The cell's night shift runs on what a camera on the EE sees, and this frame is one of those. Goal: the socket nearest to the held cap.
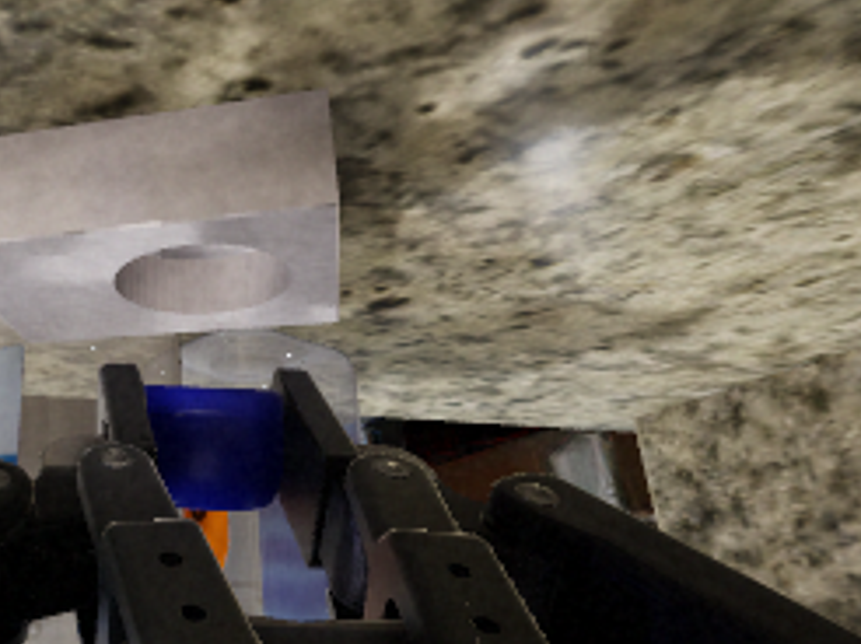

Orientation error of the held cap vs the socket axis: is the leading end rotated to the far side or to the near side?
Near side
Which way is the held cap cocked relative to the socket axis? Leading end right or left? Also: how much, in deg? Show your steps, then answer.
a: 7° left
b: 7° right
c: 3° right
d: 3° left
Leading end at (204, 386)
20 mm back along its center line: (202, 489)
If it were straight, that would be at (207, 488)
The difference has a component of 5.2 px left
At about 5.25 px/mm, that's 5.2 / 5.25 = 1.0 mm
Its tail end leans asin(1.0 / 20) = 3° that way, so its leading end points right
So: c
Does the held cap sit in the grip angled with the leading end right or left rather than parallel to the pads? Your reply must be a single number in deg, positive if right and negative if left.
1
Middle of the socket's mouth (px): (201, 282)
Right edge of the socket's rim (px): (292, 279)
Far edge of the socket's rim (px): (202, 314)
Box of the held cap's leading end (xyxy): [129, 383, 283, 389]
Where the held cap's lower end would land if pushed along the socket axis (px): (201, 286)
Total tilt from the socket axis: 16°
